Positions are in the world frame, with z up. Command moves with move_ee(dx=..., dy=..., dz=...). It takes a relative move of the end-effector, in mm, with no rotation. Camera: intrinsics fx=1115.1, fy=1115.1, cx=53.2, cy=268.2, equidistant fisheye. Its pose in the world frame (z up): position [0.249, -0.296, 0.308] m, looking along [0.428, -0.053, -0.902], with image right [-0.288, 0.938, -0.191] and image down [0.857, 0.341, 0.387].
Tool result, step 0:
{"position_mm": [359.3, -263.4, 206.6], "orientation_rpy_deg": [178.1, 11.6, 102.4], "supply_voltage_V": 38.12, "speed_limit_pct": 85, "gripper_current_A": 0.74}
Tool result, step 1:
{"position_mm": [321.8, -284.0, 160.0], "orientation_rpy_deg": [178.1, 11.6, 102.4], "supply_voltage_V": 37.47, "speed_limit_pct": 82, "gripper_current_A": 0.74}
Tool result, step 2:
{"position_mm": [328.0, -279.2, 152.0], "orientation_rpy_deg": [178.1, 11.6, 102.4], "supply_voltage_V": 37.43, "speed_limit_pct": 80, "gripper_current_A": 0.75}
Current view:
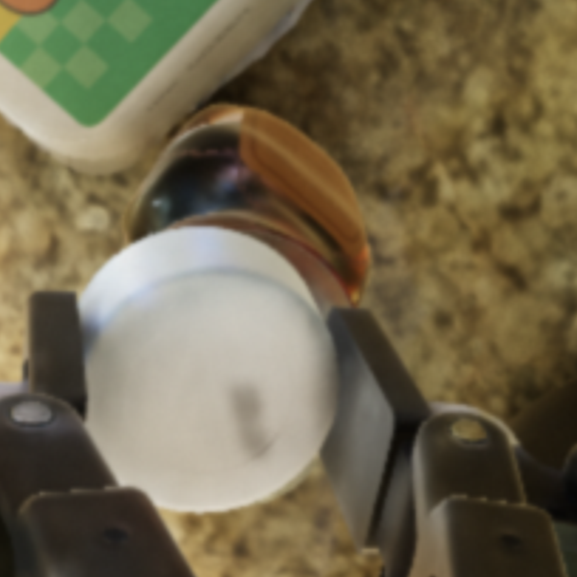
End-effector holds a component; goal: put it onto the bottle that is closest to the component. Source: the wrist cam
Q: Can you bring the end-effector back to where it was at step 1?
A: move_ee(dx=-6.2, dy=-4.8, dz=8.0)
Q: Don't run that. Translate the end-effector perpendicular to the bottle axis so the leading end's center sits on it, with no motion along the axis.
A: move_ee(dx=20.5, dy=13.0, dz=0.0)
